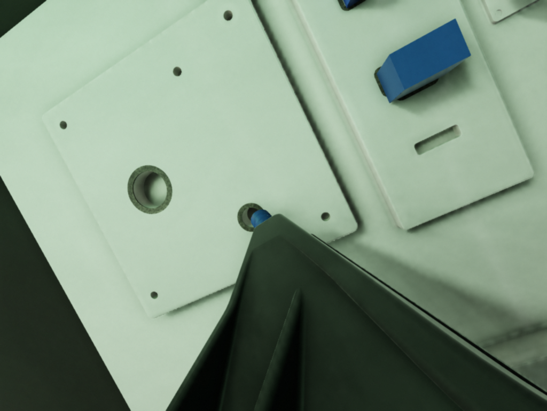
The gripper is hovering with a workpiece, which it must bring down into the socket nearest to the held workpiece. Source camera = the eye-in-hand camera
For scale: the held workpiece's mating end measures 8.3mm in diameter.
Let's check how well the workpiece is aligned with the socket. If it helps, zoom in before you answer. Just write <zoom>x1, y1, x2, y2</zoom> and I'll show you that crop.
<zoom>220, 150, 320, 250</zoom>
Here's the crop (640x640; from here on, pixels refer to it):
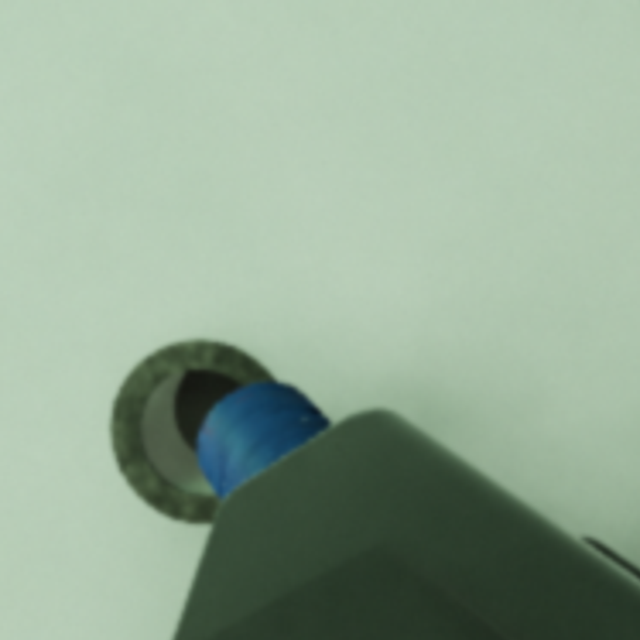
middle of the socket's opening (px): (201, 433)
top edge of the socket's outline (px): (200, 368)
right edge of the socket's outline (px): (265, 434)
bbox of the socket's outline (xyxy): [138, 368, 265, 496]
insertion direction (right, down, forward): [0.15, -0.13, 0.98]
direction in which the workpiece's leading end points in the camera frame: [-0.34, -0.31, 0.89]
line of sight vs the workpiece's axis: 28 degrees
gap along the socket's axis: 7.7 mm
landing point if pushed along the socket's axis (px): (279, 418)

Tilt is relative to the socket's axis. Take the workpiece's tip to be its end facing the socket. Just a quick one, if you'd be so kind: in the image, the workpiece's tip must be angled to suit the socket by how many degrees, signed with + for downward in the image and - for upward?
+11°

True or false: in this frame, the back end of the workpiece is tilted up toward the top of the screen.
False

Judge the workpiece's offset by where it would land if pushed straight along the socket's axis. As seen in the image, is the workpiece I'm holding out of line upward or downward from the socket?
upward

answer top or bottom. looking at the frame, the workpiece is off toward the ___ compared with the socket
top
